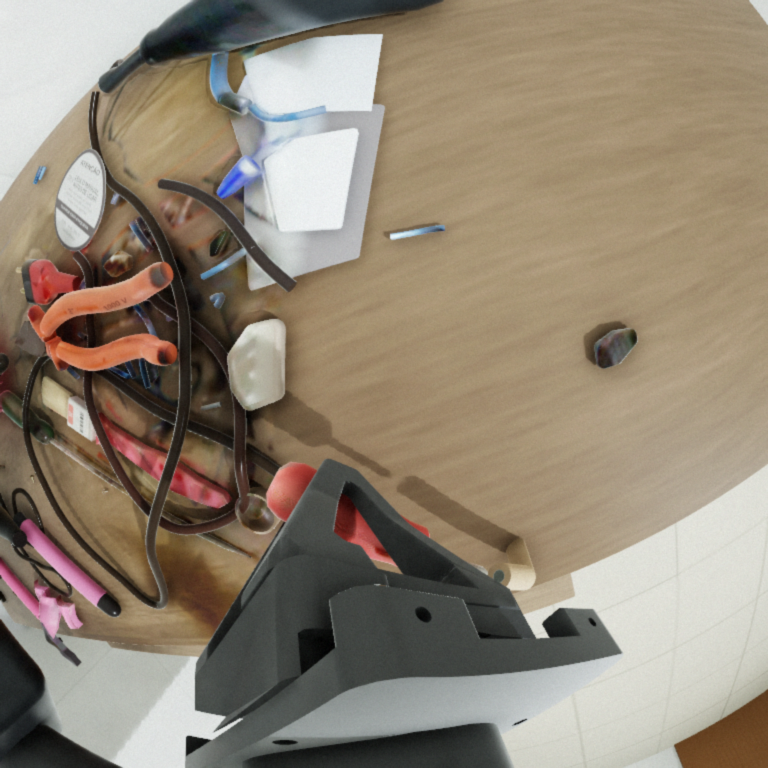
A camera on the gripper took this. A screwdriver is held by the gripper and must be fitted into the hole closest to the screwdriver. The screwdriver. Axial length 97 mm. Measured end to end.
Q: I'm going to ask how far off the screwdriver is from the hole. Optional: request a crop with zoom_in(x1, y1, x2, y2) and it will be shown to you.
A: zoom_in(440, 500, 540, 600)
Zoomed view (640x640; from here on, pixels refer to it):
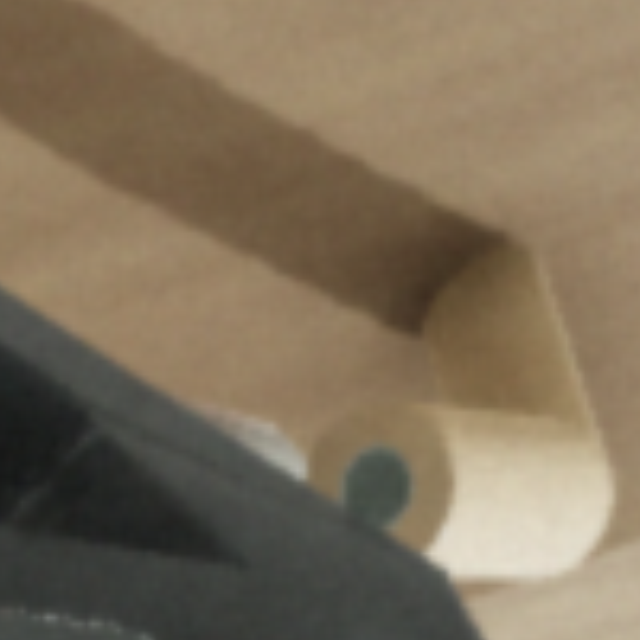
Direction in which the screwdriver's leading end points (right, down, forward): [0.86, 0.48, 0.16]
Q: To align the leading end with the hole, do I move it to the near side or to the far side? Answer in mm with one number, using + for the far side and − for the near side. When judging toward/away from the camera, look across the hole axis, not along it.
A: -3
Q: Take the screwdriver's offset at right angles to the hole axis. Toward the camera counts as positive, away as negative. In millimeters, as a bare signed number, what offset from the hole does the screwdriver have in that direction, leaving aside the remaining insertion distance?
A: -3
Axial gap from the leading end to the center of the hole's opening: 6 mm
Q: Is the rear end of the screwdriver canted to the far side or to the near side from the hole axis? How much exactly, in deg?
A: Can't tell exactly from this view: somewhere between 16° to the far side and 55° to the far side. A closer look or another angle would help.
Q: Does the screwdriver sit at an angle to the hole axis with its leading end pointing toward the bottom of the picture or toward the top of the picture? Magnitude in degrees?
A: Can't tell exactly from this view: somewhere between 4° up and 35° down. I'd look again from closer, or from another side.
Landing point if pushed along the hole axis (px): (344, 476)
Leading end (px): (300, 473)
